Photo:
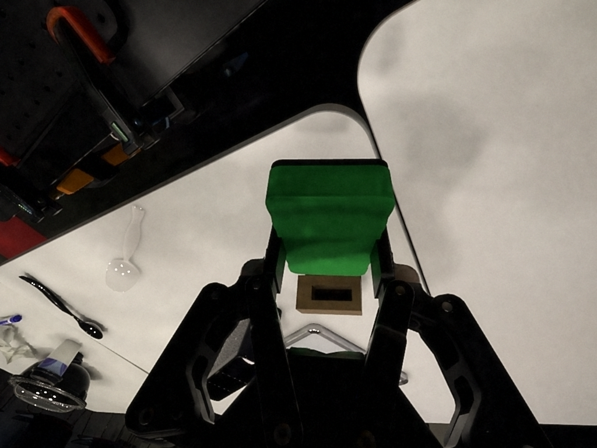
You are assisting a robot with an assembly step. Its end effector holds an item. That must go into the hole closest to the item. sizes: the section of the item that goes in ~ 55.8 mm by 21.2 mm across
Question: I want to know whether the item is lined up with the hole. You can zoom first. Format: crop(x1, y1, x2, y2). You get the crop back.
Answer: crop(200, 170, 410, 380)
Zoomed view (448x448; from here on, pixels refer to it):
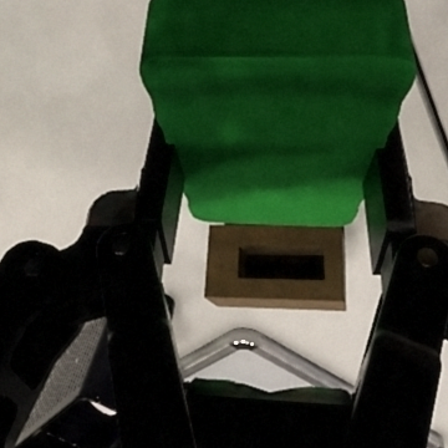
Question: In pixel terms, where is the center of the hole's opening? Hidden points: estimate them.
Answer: [280, 262]
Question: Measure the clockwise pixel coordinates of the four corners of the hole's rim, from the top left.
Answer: [238, 245], [323, 245], [324, 280], [237, 278]
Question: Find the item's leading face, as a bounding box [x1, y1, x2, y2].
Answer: [201, 168, 342, 228]
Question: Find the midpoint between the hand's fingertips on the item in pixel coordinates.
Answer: [272, 123]
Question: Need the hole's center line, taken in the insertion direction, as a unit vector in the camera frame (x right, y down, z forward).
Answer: [0.24, 0.45, 0.86]
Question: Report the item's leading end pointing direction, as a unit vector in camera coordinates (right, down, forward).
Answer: [0.09, 0.48, 0.87]
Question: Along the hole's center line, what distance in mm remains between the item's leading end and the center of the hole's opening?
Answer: Can't tell exactly when looking along the axis: probably 166 to 206 mm. A look from the side would settle it.
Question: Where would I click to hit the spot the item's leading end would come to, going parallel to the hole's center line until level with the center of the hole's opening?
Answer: [314, 290]
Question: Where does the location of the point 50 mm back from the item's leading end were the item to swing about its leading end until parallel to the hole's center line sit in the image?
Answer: [245, 139]
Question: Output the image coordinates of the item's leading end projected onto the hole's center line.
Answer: [215, 154]
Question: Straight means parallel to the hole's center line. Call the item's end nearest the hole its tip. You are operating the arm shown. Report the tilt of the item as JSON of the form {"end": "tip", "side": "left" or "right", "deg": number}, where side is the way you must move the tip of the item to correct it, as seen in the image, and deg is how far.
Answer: {"end": "tip", "side": "right", "deg": 9}
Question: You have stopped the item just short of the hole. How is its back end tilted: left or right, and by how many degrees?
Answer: Right, 9°
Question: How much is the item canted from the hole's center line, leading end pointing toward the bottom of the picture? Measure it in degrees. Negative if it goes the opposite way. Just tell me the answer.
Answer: 1
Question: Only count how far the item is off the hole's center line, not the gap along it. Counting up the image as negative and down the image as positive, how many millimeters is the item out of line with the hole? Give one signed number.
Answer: +18.8 mm
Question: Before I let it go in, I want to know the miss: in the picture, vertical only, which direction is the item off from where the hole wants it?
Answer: Down
